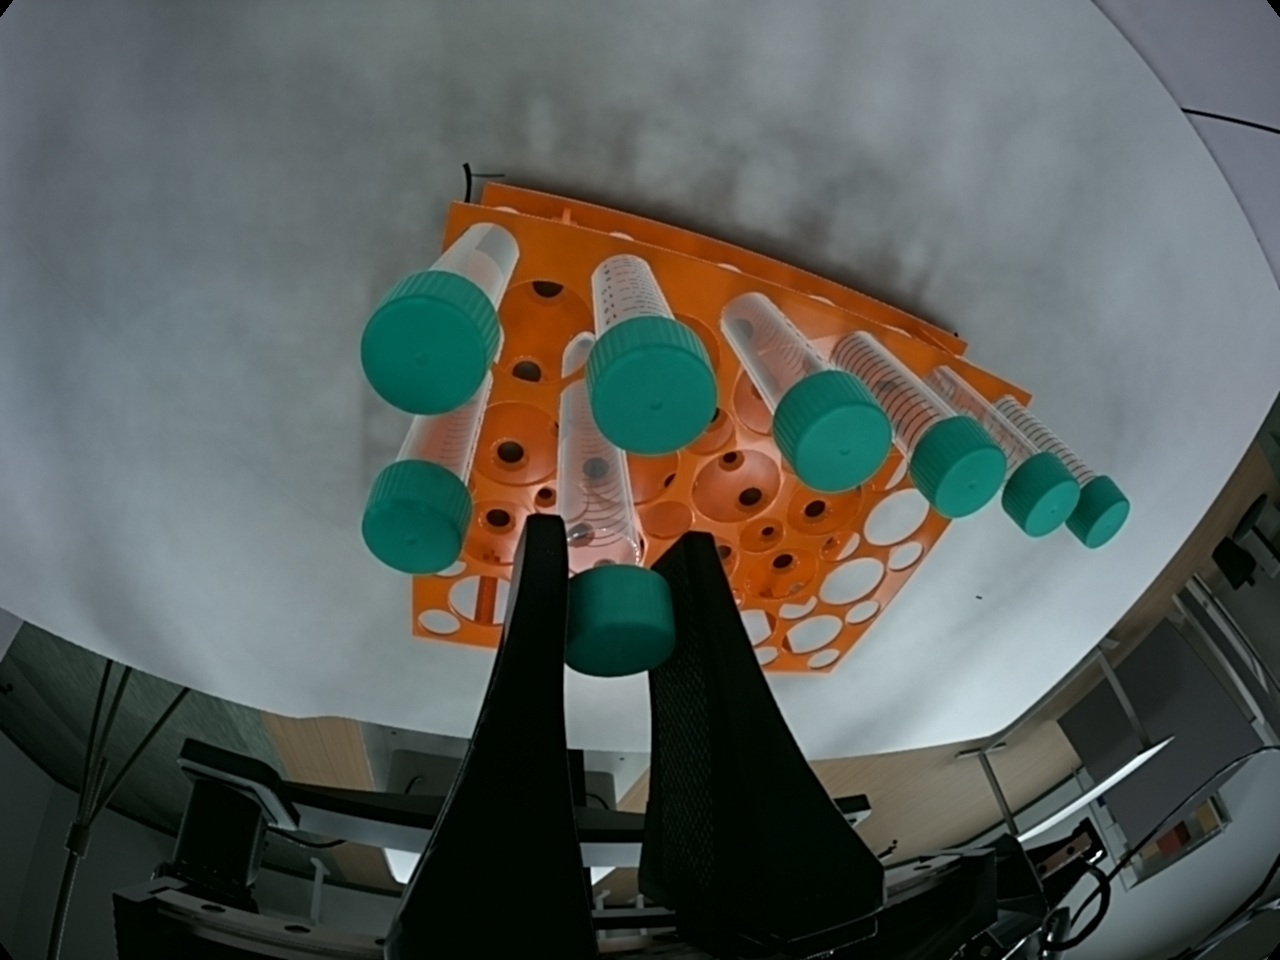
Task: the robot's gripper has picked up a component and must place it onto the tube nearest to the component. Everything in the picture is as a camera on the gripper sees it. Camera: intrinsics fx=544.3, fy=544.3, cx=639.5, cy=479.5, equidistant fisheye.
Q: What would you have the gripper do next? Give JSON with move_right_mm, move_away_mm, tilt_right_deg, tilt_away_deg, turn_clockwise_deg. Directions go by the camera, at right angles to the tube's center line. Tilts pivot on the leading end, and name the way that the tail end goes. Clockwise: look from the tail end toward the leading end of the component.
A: {"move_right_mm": -2.0, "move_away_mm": -1.5, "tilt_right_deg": -2, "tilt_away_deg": -6, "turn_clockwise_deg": 0}
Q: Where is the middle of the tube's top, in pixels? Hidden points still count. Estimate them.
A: (598, 559)
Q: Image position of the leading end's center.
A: (611, 599)
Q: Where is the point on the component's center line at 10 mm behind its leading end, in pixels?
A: (617, 646)
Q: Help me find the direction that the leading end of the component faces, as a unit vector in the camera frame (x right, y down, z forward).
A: [-0.13, -0.67, 0.73]
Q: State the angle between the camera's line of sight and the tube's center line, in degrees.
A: 45
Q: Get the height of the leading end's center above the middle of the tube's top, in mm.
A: 9
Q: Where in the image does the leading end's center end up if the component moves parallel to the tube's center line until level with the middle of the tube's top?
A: (608, 563)
